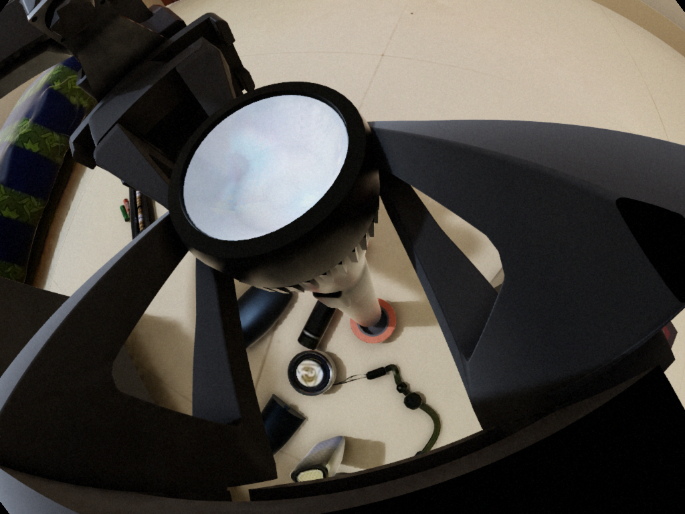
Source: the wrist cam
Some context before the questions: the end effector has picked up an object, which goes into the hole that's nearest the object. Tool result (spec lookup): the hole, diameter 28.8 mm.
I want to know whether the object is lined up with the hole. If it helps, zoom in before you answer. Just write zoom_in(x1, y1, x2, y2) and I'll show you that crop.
zoom_in(330, 270, 430, 370)
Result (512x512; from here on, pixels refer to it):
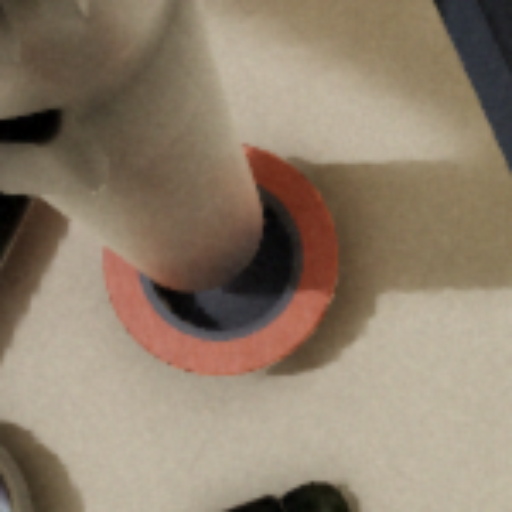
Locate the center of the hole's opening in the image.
[219, 258]
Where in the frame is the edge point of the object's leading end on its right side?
[263, 220]
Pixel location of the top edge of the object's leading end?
[192, 153]
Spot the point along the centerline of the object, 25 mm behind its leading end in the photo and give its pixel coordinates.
[180, 205]
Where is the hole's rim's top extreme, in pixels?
[218, 186]
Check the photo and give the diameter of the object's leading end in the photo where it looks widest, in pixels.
141 px
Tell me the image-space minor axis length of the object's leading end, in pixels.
138 px
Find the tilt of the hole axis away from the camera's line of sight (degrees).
6°
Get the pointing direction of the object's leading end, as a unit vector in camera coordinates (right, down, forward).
[0.17, 0.31, 0.94]
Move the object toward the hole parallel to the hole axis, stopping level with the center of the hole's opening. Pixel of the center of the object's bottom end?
[195, 224]
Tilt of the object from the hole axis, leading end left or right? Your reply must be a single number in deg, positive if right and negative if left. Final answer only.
0
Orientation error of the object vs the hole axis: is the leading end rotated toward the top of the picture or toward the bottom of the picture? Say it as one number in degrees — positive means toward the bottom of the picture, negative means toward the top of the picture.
2
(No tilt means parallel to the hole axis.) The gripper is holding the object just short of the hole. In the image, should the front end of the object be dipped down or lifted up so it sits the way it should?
up
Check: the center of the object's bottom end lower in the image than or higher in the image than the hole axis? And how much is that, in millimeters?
higher, 7 mm
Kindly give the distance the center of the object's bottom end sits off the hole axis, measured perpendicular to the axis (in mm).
8 mm
